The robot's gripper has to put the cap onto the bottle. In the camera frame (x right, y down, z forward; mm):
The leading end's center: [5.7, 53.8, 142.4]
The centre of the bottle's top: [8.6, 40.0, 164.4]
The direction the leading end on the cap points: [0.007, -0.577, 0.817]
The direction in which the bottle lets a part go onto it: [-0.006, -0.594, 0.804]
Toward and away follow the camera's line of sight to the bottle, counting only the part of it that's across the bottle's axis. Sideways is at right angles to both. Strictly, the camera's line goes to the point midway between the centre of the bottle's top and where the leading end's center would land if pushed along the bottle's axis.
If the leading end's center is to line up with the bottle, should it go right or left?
right
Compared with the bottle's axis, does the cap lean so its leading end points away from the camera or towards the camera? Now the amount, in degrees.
away, 1.3°
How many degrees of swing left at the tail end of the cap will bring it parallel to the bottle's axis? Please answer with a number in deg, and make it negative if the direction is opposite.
-0.7
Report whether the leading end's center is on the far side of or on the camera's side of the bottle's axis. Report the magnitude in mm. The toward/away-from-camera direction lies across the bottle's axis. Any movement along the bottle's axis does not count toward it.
camera's side, 2 mm
